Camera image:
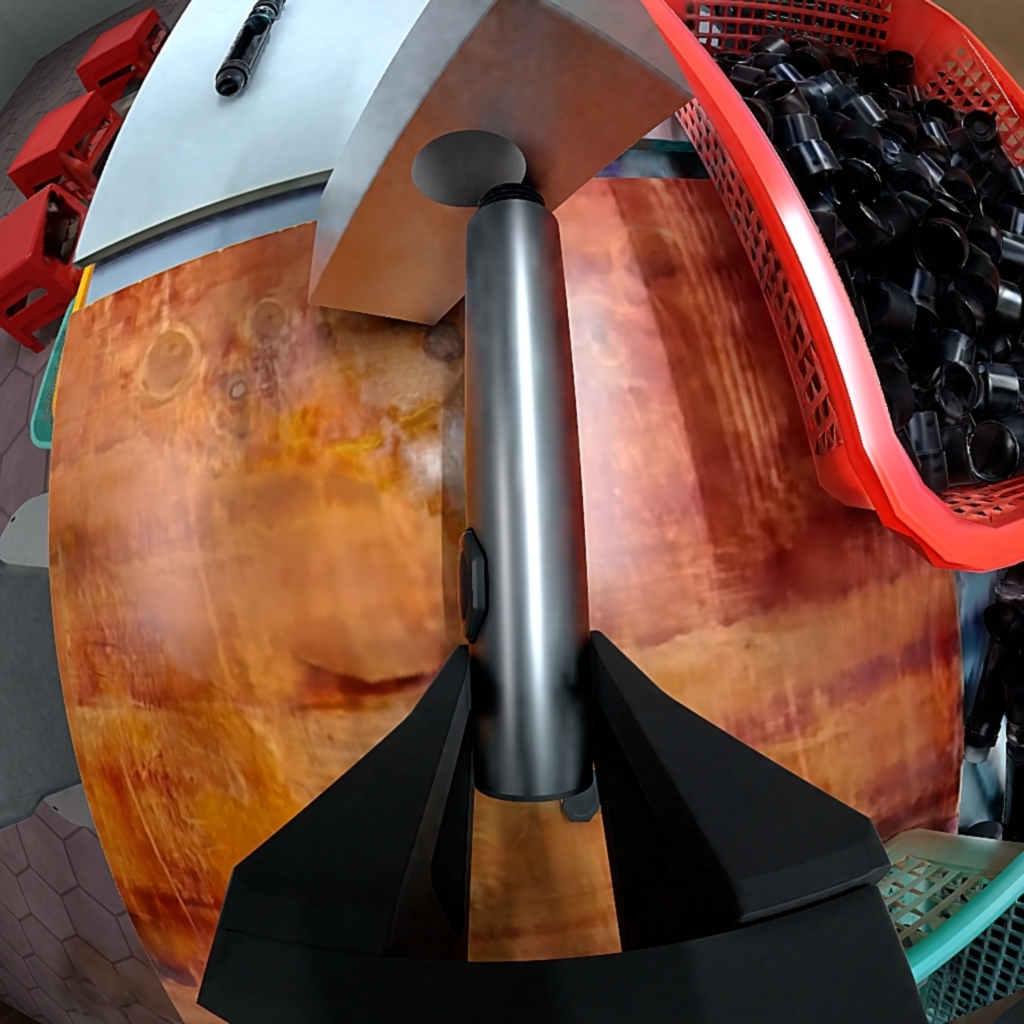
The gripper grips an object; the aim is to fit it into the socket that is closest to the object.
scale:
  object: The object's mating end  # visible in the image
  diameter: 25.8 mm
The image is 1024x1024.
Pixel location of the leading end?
(511, 203)
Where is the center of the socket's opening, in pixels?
(468, 171)
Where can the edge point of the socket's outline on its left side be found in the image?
(412, 178)
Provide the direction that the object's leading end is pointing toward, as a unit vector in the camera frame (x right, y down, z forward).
[-0.03, -0.98, 0.20]
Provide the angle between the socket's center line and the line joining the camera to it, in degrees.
44 degrees
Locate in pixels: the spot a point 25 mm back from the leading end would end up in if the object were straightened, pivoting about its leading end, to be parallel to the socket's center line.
(518, 269)
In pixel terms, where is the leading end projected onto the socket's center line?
(469, 176)
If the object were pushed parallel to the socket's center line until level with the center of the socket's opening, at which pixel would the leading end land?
(510, 198)
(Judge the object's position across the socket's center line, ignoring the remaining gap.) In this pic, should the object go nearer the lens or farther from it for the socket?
Nearer
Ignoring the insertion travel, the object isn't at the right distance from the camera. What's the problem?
It's too far from the camera.
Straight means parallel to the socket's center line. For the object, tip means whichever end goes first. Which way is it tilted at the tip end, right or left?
right
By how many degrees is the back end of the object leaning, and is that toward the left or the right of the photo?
3°, toward the left.
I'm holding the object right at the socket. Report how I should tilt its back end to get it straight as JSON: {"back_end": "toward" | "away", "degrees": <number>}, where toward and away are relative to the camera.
{"back_end": "away", "degrees": 3}
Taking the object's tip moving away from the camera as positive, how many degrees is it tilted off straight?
3°
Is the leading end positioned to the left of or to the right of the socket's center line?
right
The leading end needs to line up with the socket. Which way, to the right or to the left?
left
